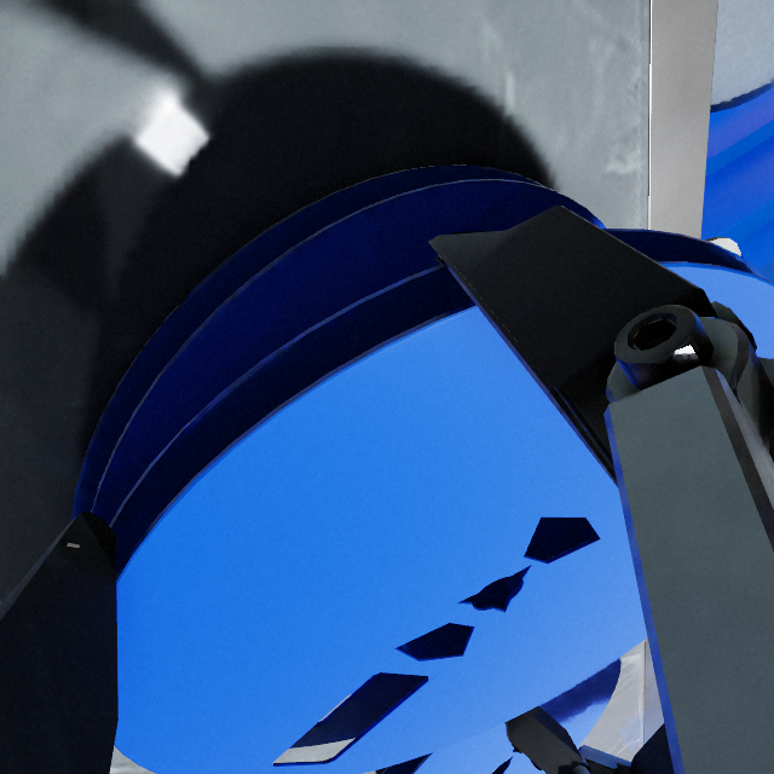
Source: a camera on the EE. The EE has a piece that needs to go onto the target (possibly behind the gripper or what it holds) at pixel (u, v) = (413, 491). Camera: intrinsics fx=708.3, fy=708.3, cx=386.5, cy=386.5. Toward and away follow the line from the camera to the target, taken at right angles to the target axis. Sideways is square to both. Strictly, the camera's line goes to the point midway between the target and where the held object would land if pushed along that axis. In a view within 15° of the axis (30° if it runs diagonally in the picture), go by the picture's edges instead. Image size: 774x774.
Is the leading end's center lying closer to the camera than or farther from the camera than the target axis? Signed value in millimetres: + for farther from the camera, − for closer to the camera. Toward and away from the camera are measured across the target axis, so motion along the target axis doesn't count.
-8

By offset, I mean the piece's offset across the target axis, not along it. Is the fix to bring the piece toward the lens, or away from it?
Away from the lens, 8 mm.
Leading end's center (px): (475, 553)
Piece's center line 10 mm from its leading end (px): (494, 587)
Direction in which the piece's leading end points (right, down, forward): [-0.36, -0.64, 0.68]

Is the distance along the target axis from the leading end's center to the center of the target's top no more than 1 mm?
No
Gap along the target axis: 32 mm
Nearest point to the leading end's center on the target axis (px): (485, 566)
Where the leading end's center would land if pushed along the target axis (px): (403, 477)
